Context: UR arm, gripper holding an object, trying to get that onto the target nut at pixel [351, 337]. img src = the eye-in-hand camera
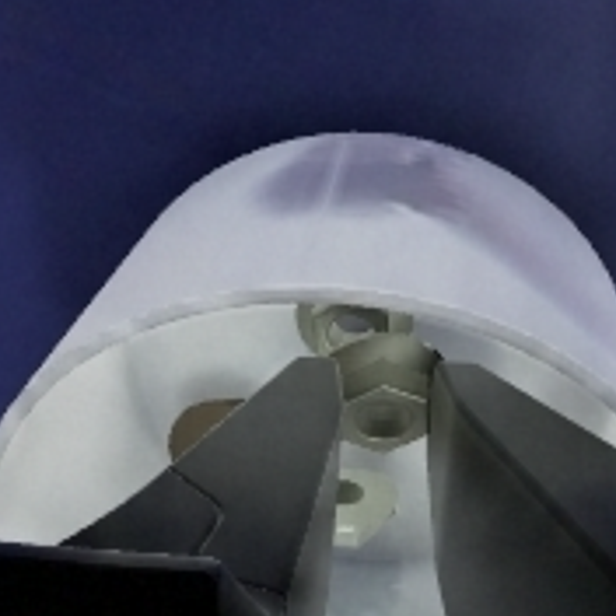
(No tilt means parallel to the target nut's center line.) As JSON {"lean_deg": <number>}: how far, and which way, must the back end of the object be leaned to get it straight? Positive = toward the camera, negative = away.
{"lean_deg": 12}

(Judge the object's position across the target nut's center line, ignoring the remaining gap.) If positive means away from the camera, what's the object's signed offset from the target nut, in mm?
-4 mm

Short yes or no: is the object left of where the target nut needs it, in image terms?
No

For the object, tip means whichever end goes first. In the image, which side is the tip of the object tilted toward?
Left
